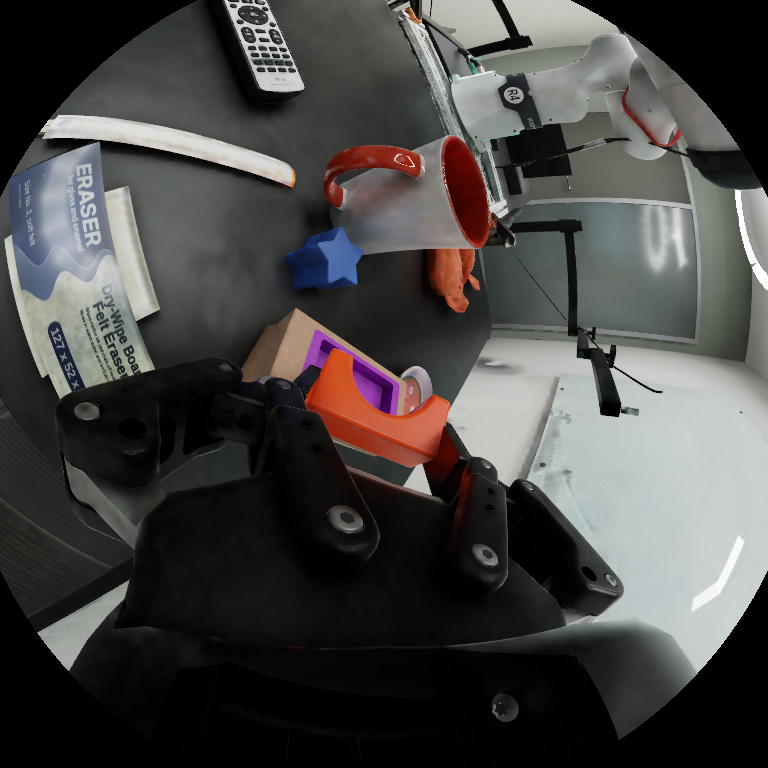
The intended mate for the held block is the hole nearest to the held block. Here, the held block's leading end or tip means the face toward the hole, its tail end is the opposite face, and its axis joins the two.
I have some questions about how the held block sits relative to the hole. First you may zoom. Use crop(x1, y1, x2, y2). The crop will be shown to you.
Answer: crop(180, 280, 450, 550)
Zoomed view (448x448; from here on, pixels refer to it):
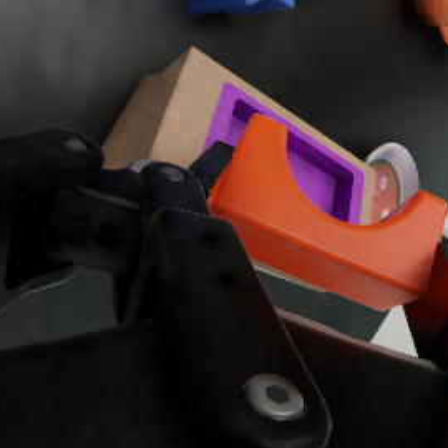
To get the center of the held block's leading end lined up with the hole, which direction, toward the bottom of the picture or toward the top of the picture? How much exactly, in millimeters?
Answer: 21.3 mm up
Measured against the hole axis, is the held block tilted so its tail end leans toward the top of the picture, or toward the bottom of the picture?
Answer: up
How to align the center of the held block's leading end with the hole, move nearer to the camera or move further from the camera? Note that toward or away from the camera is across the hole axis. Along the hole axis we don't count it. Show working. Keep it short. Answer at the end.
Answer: Leading end at (309, 234), hole at (293, 175)
Gap along the axis ≈ 26.1 mm
Pushed straight in, it lands at (258, 247)
Its miss has a component of 56.0 px nearer to the camera
Scale that way ≈ 2.02 px/mm
Offset = 56.0 / 2.02 = 27.7 mm
So: further
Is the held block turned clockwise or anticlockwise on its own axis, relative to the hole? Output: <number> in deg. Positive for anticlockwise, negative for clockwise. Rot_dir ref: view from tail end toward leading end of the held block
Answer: -10
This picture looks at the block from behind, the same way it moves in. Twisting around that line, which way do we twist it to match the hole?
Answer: Counterclockwise.
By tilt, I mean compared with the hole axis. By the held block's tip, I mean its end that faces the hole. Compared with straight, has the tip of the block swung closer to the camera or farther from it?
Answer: farther
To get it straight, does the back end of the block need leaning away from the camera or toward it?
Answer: Away from the camera
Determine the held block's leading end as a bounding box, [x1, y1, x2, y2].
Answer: [200, 155, 406, 313]
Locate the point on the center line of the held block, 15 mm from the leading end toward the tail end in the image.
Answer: (324, 220)
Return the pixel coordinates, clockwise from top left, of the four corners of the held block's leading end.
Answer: (238, 155), (406, 231), (382, 313), (200, 236)
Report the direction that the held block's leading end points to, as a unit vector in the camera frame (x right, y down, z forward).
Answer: [-0.32, 0.39, 0.86]
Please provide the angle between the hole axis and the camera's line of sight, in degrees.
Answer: 45
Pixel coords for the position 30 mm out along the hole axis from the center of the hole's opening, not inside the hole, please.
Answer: (350, 152)
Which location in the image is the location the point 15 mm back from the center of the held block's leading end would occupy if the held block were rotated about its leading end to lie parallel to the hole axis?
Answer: (345, 225)
